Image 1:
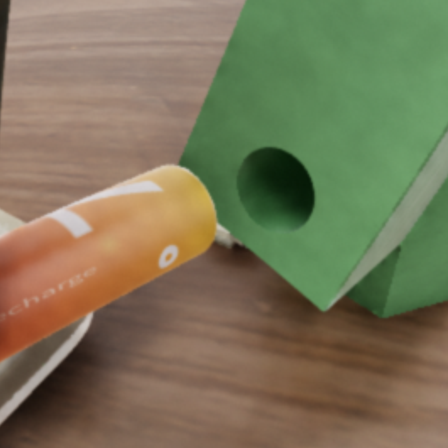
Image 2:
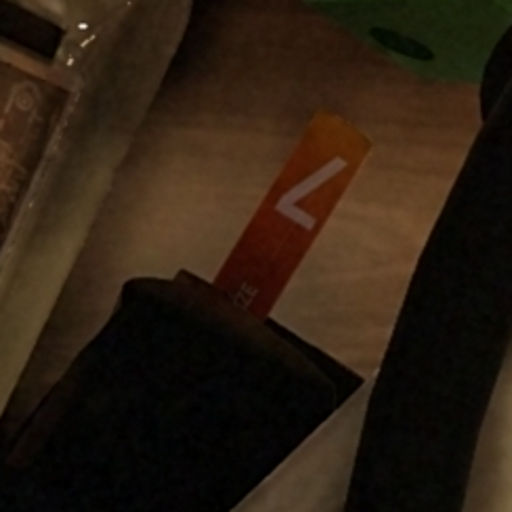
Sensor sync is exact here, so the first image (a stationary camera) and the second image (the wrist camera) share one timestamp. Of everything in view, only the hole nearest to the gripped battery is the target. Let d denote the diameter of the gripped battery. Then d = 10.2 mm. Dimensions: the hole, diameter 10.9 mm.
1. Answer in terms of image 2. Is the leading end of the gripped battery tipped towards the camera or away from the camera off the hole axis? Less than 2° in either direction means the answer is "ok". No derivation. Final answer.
Towards
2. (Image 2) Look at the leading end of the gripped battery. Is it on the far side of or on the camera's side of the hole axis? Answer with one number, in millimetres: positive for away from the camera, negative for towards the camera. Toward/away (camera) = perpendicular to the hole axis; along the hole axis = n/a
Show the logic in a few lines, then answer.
Image 2: leading end at (347, 126), hole at (401, 44)
Image 1: leading end at (183, 208), hole at (274, 190)
Let g be the gap along the axis, d the offset away from image 2's camera, and s the offset to the right in image 2
s ≈ -2.6 mm
In image 2 it looks 14.0 mm out along the axis: 0.97 g + 0.25 d = 14.0
In image 1 it looks -2.8 mm across the axis (down is positive): 0.89 d + 0.46 s = -2.8
Solving: g = 14.9 mm, d = -1.8 mm
=> -1.8
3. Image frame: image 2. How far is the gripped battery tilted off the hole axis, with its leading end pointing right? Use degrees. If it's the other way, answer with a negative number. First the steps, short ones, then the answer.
Leading end at (347, 126)
30 mm back along its center line: (243, 292)
If it were straight, that would be at (269, 306)
The difference has a component of 29.1 px left
At about 6.45 px/mm, that's 29.1 / 6.45 = 4.5 mm
Its rear end leans asin(4.5 / 30) = 9° that way, so its leading end points right
=> 9
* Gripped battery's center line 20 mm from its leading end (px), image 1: (30, 282)
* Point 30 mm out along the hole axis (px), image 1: (110, 278)
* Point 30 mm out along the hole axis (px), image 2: (322, 224)
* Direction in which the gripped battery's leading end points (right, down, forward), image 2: [0.53, -0.84, -0.12]
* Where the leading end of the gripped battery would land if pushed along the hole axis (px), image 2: (387, 34)
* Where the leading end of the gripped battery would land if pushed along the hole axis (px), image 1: (255, 174)
